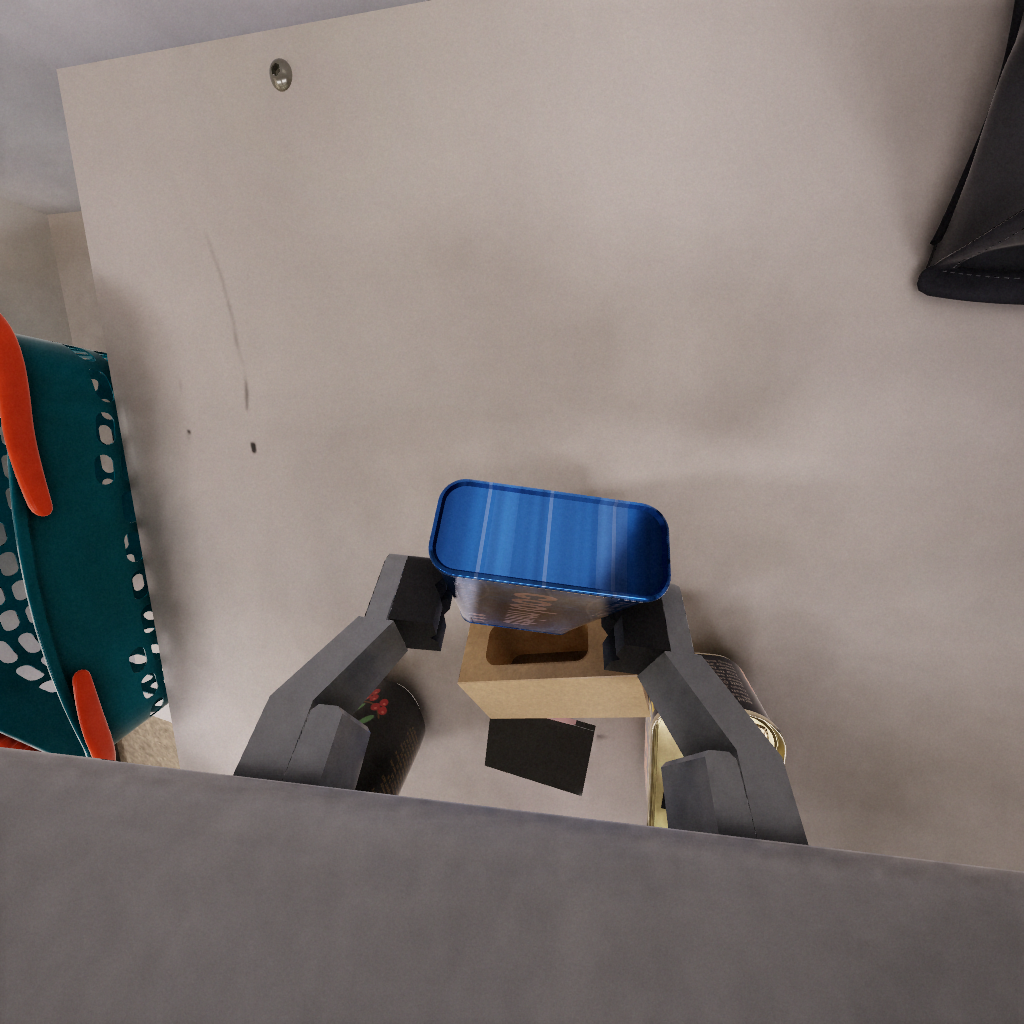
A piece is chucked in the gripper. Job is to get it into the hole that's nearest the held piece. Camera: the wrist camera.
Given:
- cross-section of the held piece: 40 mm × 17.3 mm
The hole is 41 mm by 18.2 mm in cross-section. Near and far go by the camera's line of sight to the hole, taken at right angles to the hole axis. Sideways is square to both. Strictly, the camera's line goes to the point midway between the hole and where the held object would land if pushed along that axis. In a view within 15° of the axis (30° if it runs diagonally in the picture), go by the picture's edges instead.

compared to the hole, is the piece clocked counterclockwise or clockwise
clockwise
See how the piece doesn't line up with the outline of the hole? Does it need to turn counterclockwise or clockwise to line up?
counterclockwise
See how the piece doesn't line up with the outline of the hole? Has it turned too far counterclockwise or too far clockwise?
clockwise
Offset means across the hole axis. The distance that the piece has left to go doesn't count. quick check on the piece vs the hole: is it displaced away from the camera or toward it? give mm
away from the camera, 2 mm
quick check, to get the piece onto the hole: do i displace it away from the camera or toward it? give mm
toward the camera, 2 mm
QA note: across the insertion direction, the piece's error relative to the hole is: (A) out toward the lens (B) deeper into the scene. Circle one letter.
B
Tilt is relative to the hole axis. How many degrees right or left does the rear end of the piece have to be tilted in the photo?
8° left.
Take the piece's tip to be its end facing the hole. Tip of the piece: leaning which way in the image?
Left
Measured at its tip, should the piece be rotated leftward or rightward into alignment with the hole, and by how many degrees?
Rightward, 8°
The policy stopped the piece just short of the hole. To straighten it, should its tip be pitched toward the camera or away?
Its tip should be pitched toward the camera.
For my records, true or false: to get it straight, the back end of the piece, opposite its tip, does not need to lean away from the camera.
False
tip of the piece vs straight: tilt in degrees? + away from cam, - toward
+35°
